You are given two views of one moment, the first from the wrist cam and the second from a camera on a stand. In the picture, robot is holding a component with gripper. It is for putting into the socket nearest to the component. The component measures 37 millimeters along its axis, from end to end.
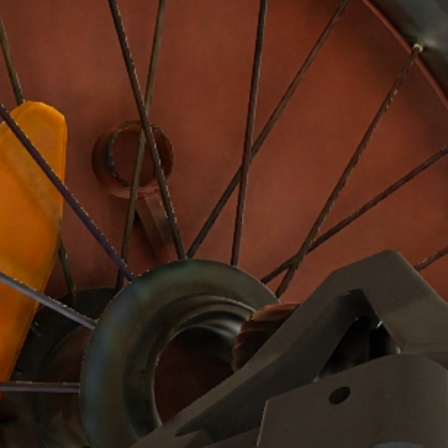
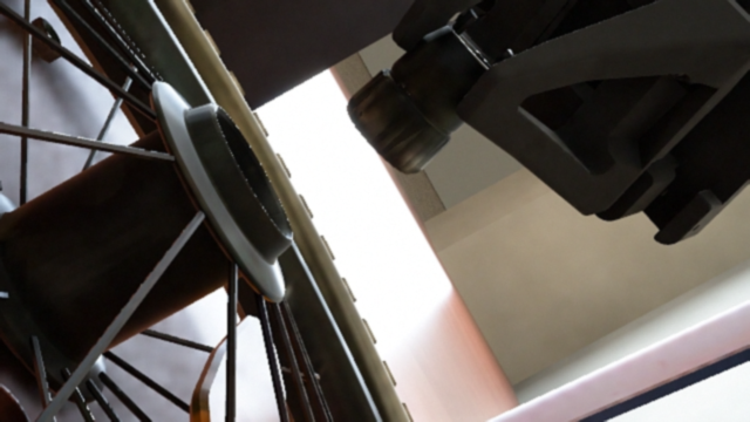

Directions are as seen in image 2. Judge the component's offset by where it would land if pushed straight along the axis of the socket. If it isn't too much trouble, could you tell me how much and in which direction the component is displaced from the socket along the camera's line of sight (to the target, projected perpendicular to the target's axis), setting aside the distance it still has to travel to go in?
1.0 mm away from the camera

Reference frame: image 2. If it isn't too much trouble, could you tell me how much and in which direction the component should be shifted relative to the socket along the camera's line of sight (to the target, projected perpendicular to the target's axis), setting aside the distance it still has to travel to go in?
1.0 mm toward the camera

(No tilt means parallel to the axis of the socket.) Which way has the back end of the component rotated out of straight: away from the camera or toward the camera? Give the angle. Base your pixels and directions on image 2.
Toward the camera, 8.0°

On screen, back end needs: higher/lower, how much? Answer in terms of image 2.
Lower, 13.7°

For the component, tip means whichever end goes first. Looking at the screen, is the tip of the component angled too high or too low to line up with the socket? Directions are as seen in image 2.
Too low

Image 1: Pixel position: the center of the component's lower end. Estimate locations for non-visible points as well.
[266, 365]

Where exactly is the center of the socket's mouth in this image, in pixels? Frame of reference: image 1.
[223, 384]

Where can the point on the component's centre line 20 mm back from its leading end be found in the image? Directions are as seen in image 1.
[345, 356]

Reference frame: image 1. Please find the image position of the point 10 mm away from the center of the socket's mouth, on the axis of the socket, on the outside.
[247, 381]

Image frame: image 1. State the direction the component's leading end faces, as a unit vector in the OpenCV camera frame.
[-0.83, 0.19, 0.52]

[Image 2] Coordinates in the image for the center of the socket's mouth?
[254, 172]

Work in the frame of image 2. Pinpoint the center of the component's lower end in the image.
[377, 142]

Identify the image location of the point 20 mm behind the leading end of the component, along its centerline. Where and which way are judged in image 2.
[439, 84]

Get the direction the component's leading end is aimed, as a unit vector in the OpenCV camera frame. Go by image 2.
[-0.72, 0.66, 0.21]

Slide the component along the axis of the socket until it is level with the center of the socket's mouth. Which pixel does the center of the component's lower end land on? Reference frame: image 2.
[270, 201]

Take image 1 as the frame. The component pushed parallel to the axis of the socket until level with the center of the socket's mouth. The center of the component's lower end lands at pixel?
[193, 374]
